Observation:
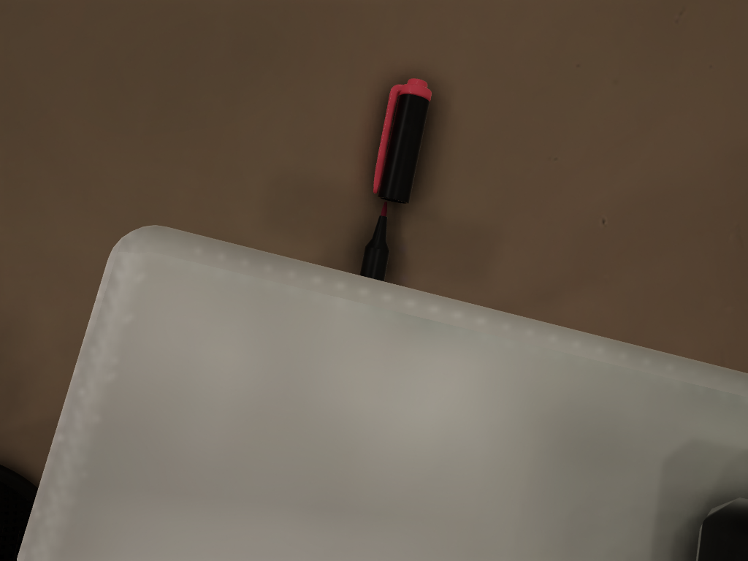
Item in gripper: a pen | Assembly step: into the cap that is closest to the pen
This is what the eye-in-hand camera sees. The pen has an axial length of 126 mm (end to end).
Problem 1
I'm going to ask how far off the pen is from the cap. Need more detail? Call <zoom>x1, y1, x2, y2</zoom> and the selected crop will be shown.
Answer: <zoom>320, 160, 420, 260</zoom>
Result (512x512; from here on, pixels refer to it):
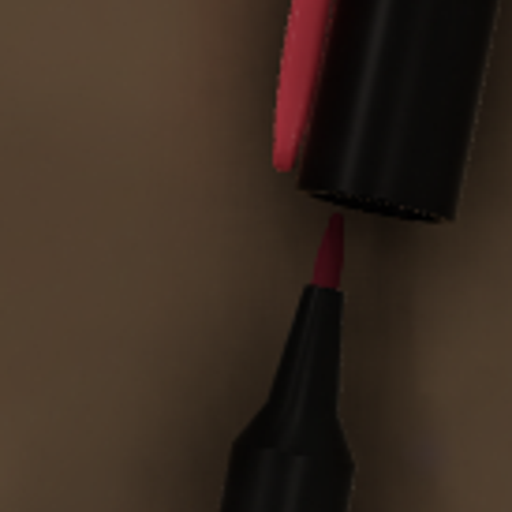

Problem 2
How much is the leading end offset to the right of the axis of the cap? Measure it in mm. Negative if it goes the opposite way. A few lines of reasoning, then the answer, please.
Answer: Leading end at (338, 212), cap at (374, 207)
Gap along the axis ≈ 0.6 mm
Pushed straight in, it lands at (340, 202)
Its miss has a component of 34.7 px left
Scale that way ≈ 15.61 px/mm
Offset = 34.7 / 15.61 = 2.2 mm
Answer: -2.2

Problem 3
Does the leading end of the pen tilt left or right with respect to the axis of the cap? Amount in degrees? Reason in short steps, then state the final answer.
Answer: Leading end at (338, 212)
10 mm back along its center line: (310, 365)
If it were straight, that would be at (306, 364)
The difference has a component of 3.6 px right
At about 15.49 px/mm, that's 3.6 / 15.49 = 0.2 mm
Its tail end leans asin(0.2 / 10) = 1° that way, so its leading end points left
Answer: Left, 1 degree
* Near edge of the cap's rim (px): (376, 202)
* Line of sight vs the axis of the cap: 85 degrees
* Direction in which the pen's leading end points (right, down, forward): [0.18, -0.98, -0.05]
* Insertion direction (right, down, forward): [0.20, -0.98, -0.06]
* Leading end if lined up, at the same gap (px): (372, 217)
